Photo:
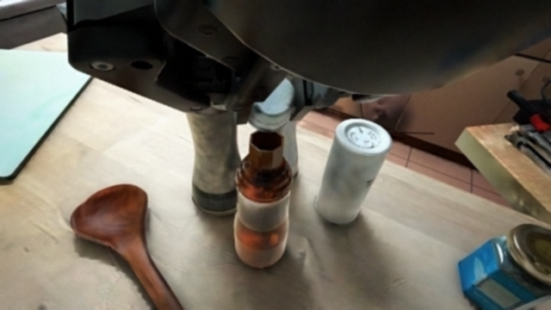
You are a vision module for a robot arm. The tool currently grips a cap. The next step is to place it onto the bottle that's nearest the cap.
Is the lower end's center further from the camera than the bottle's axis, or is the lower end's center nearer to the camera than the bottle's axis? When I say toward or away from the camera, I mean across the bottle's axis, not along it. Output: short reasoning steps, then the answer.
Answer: Lower end at (267, 110), bottle at (266, 139)
Gap along the axis ≈ 20.6 mm
Pushed straight on, it lands at (265, 135)
Its miss has a component of 4.3 px further from the camera
Scale that way ≈ 0.99 px/mm
Offset = 4.3 / 0.99 = 4.3 mm
So: Further

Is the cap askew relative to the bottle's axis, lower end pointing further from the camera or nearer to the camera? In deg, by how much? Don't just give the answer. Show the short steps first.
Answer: If it were straight, the cap would be seen about 54° from end-on
It's seen about 28° from end-on
Its top leans 54 - 28 = 26° nearer to the camera, so its lower end points further from the camera
So: Further, 26 degrees

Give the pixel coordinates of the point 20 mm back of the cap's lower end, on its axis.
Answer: (272, 94)

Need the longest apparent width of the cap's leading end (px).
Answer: 47 px

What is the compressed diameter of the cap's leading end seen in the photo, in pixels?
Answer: 42 px

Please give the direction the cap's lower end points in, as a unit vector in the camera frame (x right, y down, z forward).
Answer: [-0.16, 0.31, 0.94]

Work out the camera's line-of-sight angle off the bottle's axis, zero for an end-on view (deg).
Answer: 48 degrees

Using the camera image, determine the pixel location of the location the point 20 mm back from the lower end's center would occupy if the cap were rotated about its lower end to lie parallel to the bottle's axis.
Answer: (269, 82)
